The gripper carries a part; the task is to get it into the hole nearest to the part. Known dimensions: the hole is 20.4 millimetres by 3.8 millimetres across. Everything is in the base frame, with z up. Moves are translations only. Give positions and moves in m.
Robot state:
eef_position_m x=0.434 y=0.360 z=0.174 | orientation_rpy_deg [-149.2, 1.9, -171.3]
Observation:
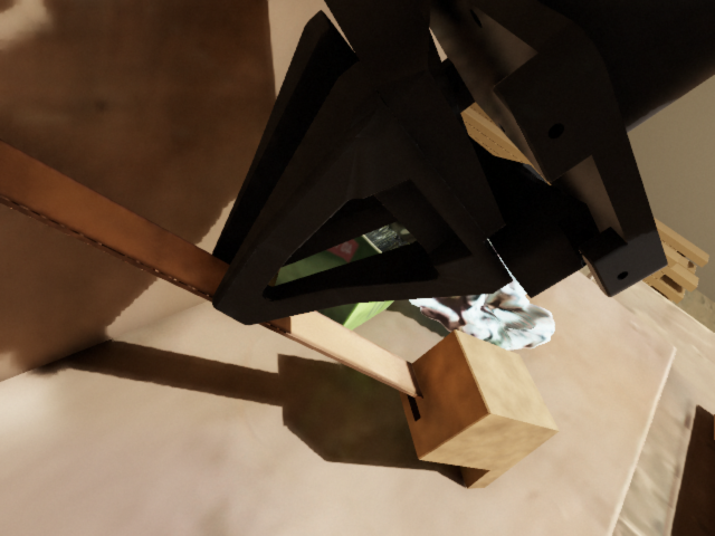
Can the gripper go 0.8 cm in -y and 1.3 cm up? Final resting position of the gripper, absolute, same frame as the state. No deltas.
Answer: x=0.434 y=0.352 z=0.187
